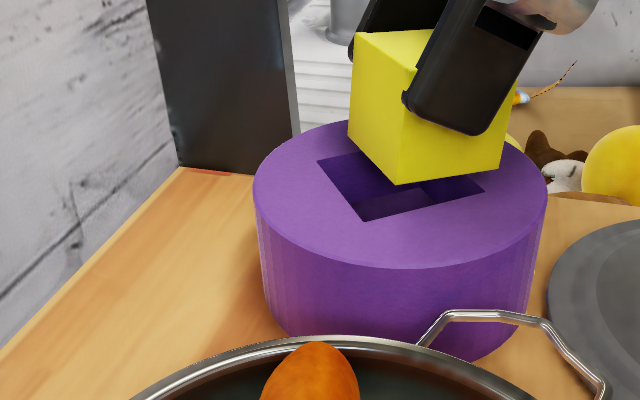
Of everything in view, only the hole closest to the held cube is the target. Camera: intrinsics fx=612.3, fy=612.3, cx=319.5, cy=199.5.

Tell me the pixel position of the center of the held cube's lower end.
(419, 151)
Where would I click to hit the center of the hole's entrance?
(396, 175)
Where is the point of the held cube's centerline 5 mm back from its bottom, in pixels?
(422, 134)
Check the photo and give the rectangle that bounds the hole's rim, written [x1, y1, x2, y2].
[315, 137, 486, 222]
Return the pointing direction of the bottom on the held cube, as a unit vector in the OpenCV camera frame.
[-0.04, 0.85, 0.52]
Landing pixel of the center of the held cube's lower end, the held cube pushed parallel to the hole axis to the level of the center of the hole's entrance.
(418, 171)
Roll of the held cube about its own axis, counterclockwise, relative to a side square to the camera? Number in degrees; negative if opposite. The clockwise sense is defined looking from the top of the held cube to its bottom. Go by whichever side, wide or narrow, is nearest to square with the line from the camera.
32
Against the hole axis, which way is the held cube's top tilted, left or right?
Right
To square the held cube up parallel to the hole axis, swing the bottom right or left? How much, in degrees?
Right, 4 degrees
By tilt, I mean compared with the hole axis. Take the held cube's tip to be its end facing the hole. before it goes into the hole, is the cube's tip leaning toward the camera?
yes
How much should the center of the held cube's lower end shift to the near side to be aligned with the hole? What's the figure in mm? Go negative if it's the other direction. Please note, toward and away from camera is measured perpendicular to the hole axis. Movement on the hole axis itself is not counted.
2.8
